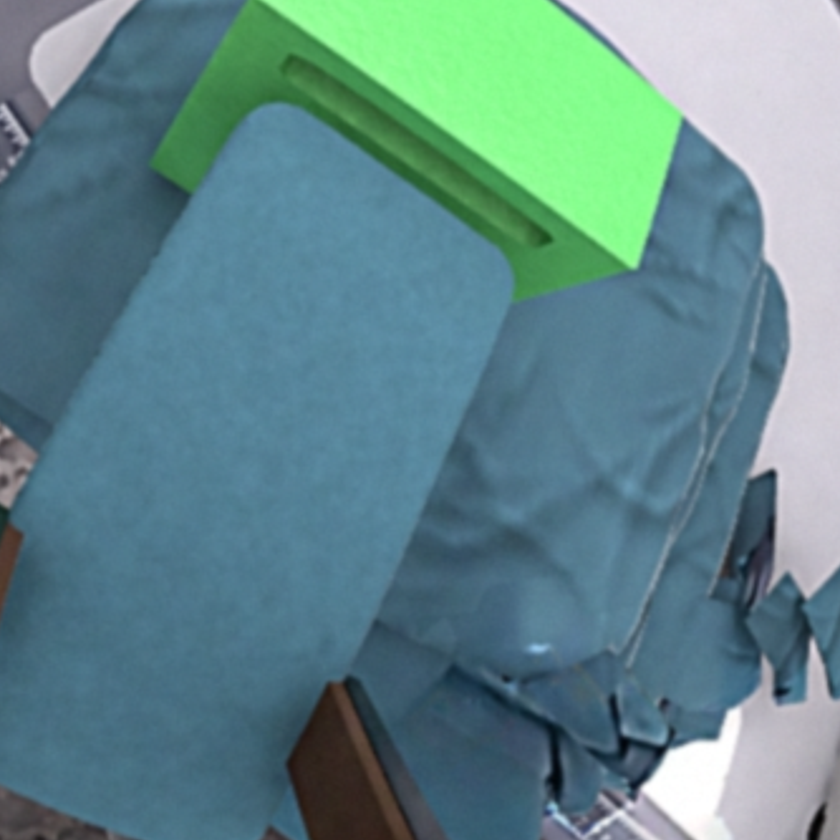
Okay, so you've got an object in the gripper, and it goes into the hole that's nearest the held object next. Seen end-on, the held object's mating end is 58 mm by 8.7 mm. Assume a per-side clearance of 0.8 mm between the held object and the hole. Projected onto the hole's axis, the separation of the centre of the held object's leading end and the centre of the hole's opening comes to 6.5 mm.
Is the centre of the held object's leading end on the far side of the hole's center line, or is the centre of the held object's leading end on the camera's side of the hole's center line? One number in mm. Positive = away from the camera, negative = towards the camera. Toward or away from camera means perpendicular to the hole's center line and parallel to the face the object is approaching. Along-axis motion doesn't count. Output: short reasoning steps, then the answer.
Leading end at (395, 185), hole at (421, 156)
Gap along the axis ≈ 6.5 mm
Pushed straight in, it lands at (409, 157)
Its miss has a component of 5.8 px away from the camera
Scale that way ≈ 2.77 px/mm
Offset = 5.8 / 2.77 = 2.1 mm
Final answer: 2.1

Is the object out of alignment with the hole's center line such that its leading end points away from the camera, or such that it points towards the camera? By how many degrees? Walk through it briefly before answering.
If it were straight, the object would be seen about 63° from end-on
It's seen about 62° from end-on
Its rear end leans 63 - 62 = 1° towards the camera, so its leading end points away from the camera
Final answer: away, 1°

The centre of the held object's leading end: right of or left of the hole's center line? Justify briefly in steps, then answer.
Leading end at (395, 185), hole at (421, 156)
Gap along the axis ≈ 6.5 mm
Pushed straight in, it lands at (409, 157)
Its miss has a component of 10.5 px left
Scale that way ≈ 5.57 px/mm
Offset = 10.5 / 5.57 = 1.9 mm
Final answer: left
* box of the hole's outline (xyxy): [279, 53, 552, 248]
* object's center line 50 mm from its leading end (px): (264, 440)
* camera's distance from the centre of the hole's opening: 14.6 cm
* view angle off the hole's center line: 60°
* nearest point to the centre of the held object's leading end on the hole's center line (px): (407, 185)
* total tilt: 0°
